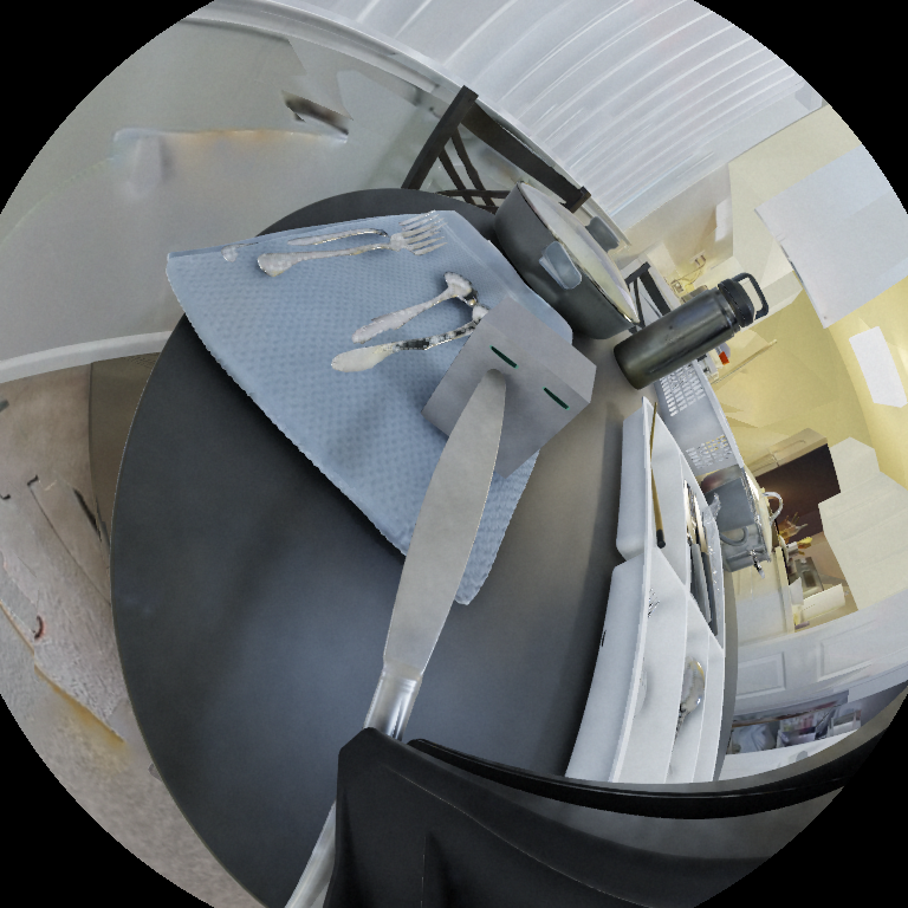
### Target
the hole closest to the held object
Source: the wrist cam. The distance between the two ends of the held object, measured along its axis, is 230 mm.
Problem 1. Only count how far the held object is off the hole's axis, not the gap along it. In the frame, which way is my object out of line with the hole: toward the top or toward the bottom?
bottom
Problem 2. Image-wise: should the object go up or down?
Up
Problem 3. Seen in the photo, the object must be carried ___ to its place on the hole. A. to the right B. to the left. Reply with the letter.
A
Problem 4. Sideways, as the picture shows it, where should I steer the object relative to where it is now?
Further right
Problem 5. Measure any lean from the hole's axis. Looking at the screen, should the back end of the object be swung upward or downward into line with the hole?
upward
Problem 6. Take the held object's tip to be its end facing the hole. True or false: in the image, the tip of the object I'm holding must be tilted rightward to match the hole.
True
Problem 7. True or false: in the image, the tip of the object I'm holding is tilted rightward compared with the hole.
False
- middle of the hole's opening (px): (503, 357)
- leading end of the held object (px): (497, 370)
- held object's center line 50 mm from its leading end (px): (469, 463)
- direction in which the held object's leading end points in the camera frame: [0.26, -0.73, 0.63]
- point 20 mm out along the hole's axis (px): (487, 378)
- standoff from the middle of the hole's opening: 2.6 mm
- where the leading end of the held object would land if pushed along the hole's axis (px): (499, 368)
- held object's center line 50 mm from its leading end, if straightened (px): (446, 440)
